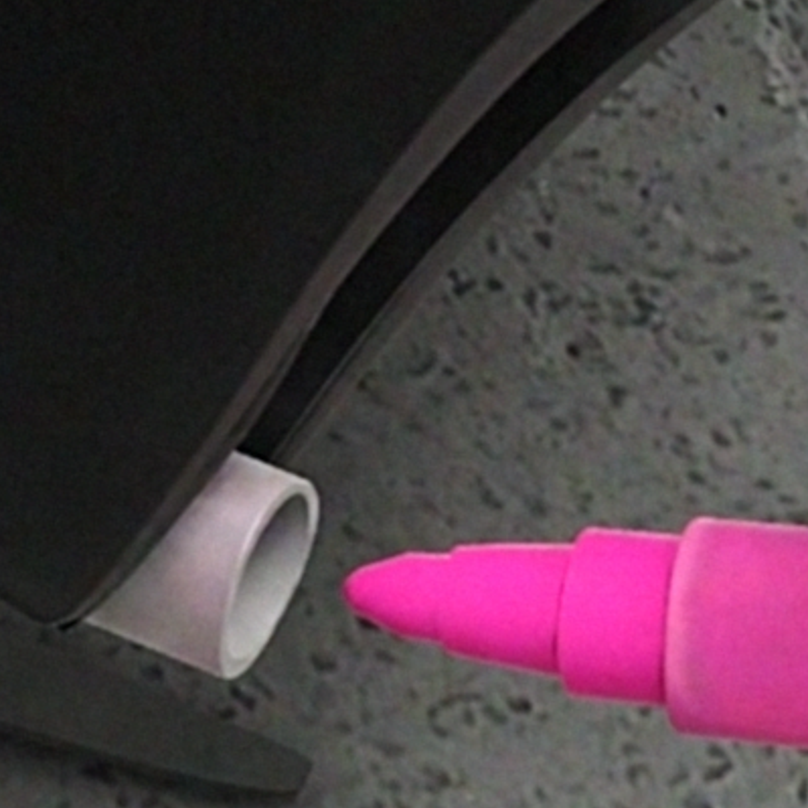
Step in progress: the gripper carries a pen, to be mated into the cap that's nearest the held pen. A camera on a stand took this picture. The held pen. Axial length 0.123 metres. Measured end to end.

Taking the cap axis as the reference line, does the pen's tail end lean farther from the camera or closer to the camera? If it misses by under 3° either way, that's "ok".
ok

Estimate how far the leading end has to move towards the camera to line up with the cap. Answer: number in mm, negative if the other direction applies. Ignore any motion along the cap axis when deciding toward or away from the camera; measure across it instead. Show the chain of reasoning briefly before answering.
Leading end at [345, 589], cap at [268, 575]
Gap along the axis ≈ 6.1 mm
Pushed straight in, it lands at [266, 557]
Its miss has a component of 8.6 px closer to the camera
Scale that way ≈ 4.13 px/mm
Offset = 8.6 / 4.13 = 2.1 mm
Answer: -2.1
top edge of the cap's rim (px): [302, 492]
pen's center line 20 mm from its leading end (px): [621, 616]
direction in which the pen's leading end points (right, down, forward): [-0.96, -0.11, 0.25]
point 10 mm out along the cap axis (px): [396, 627]
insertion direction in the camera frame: [-0.90, -0.38, 0.21]
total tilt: 16°
